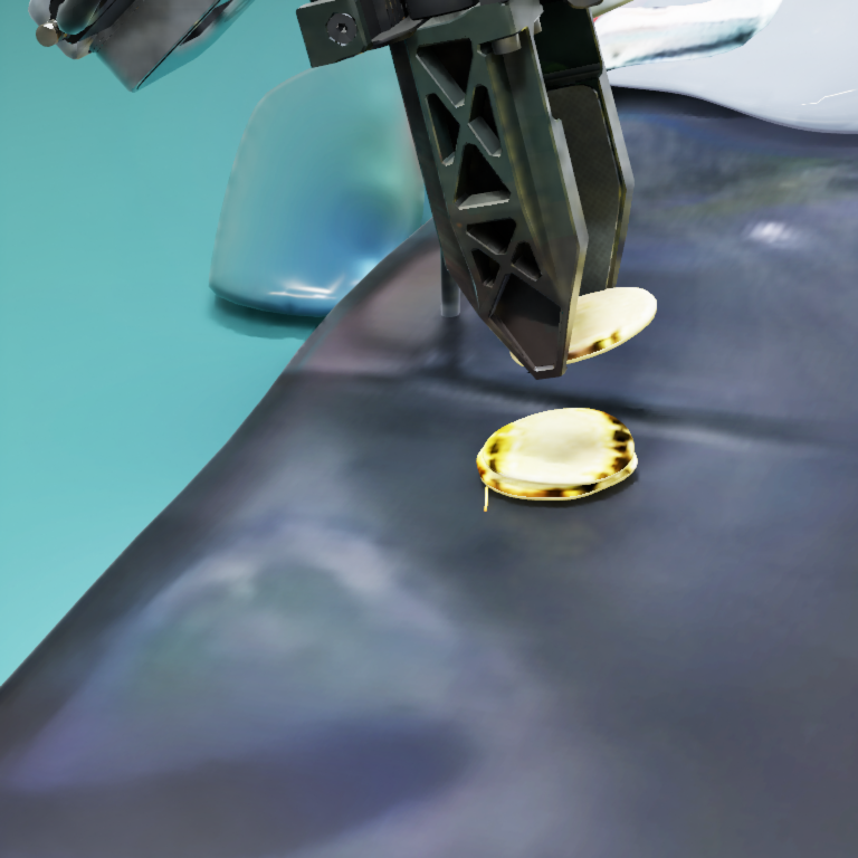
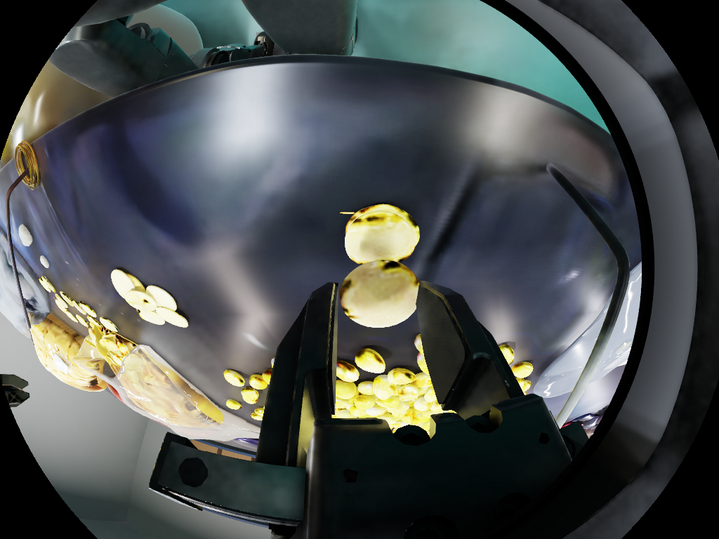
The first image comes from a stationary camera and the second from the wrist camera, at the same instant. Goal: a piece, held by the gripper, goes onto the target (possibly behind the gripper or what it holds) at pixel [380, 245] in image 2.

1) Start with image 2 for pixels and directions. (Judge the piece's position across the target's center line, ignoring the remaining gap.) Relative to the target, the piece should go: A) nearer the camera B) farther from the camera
A

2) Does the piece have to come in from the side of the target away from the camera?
Yes

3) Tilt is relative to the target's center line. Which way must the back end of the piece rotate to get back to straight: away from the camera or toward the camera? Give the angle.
Away from the camera, 17°

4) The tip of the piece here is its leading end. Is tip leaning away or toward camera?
away

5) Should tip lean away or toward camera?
toward
